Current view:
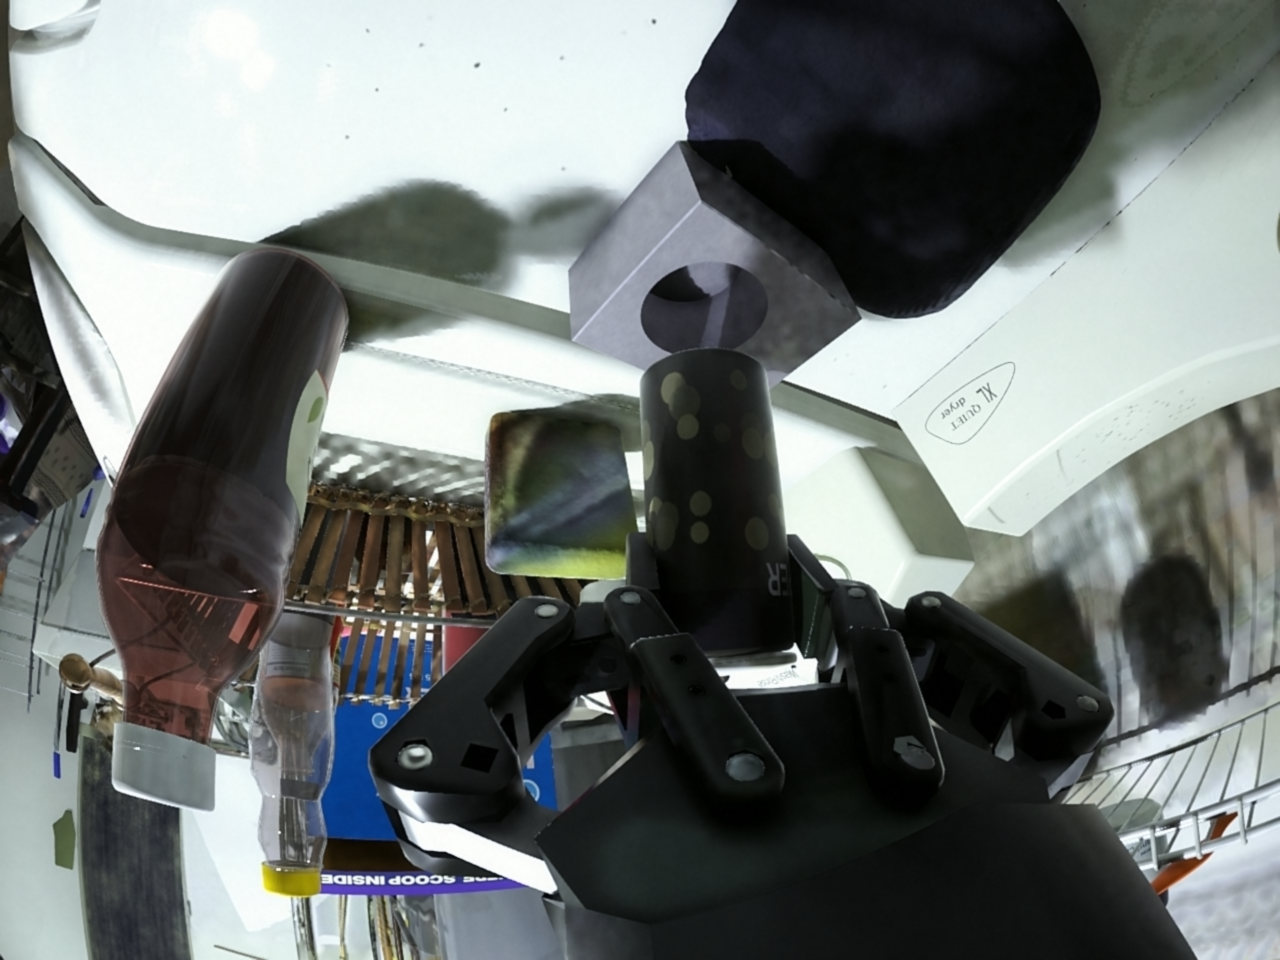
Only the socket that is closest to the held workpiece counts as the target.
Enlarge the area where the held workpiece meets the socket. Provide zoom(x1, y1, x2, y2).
zoom(190, 40, 920, 770)
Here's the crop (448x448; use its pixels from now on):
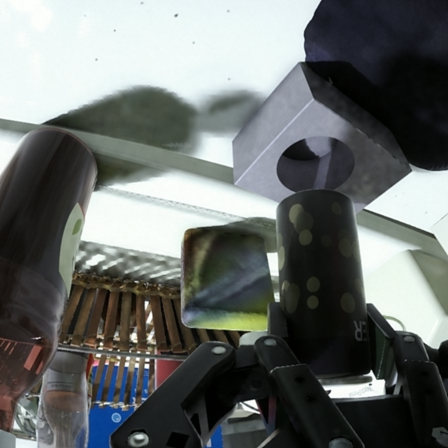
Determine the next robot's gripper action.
Swing the held workpiece's tail end 6.4 deg right and 13.6 deg towards the camera, pivoting on its leading end. Move the held workpiece 6 mm right. Then push it straight in.
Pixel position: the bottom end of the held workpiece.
[314, 206]
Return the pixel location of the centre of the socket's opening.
[316, 167]
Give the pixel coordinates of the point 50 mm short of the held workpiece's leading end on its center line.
[324, 301]
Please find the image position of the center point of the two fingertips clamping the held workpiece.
[319, 317]
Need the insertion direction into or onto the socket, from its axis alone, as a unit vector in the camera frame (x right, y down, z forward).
[-0.11, -0.85, 0.51]
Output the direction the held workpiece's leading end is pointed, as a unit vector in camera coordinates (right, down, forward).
[-0.06, -0.96, 0.28]
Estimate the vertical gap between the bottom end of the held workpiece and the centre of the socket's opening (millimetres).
28 mm
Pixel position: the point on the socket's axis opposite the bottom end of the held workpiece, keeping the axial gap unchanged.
[326, 203]
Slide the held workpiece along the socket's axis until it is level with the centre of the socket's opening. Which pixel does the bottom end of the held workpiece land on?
[305, 170]
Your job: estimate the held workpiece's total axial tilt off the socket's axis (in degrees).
15.0 deg
